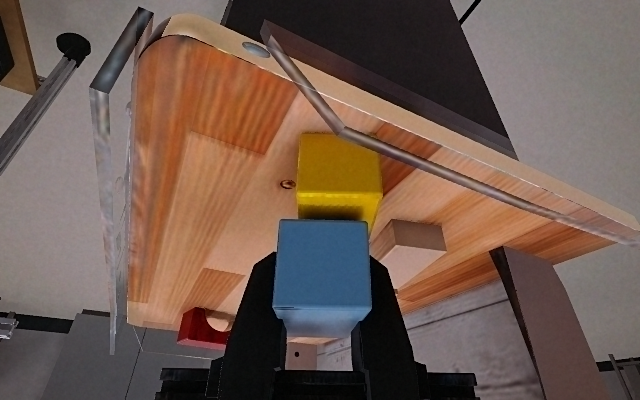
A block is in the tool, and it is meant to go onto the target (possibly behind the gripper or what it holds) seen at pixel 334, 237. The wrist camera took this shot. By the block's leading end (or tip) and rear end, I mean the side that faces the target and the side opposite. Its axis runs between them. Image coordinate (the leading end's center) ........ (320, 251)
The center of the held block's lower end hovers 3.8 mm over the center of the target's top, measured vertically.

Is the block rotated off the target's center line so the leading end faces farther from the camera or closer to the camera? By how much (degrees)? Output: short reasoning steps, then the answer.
If it were straight, the block would be seen about 65° from end-on
It's seen about 69° from end-on
Its rear end leans 69 - 65 = 4° farther from the camera, so its leading end points closer to the camera
Answer: 4° closer

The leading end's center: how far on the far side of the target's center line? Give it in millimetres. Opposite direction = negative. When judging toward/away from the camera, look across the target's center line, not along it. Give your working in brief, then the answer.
Leading end at (320, 251), target at (334, 237)
Gap along the axis ≈ 3.8 mm
Pushed straight on, it lands at (321, 243)
Its miss has a component of 5.7 px farther from the camera
Scale that way ≈ 1.13 px/mm
Offset = 5.7 / 1.13 = 5.0 mm
Answer: +5.0

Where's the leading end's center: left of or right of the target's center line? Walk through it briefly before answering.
Leading end at (320, 251), target at (334, 237)
Gap along the axis ≈ 3.8 mm
Pushed straight on, it lands at (321, 243)
Its miss has a component of 13.9 px left
Scale that way ≈ 2.48 px/mm
Offset = 13.9 / 2.48 = 5.6 mm
Answer: Left
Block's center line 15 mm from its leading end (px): (320, 289)
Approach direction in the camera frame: [0.02, -0.83, 0.56]
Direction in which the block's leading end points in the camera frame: [0.01, -0.87, 0.50]
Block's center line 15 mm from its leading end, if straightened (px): (320, 288)
